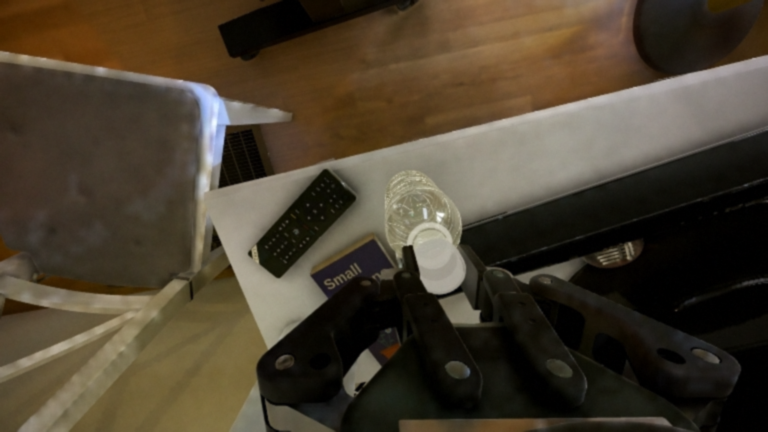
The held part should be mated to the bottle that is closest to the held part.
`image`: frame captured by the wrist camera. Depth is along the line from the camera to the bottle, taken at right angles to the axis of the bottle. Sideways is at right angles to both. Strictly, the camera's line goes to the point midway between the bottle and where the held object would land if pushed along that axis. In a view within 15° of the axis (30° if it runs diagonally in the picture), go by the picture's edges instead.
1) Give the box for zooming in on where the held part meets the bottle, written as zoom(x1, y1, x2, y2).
zoom(380, 210, 480, 310)
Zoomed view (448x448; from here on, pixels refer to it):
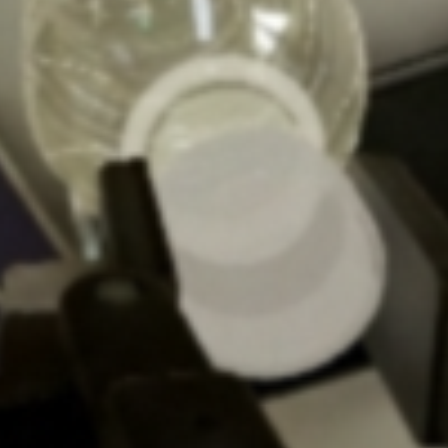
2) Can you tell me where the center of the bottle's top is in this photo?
(238, 191)
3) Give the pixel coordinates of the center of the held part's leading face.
(250, 231)
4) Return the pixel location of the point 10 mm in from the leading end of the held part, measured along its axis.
(264, 266)
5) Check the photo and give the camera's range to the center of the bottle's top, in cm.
18.4 cm
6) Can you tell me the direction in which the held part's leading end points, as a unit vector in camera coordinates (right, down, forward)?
[0.00, -0.28, 0.96]
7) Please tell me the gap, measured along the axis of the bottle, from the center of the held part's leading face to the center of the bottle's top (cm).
1.67
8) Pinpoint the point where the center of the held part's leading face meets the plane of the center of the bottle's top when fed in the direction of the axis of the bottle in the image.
(230, 179)
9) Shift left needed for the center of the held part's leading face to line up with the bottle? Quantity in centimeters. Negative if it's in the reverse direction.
-0.04
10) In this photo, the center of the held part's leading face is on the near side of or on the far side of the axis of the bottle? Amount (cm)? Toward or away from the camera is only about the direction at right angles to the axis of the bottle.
0.22 cm to the near side
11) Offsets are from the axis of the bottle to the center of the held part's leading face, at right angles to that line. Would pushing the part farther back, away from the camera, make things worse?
No
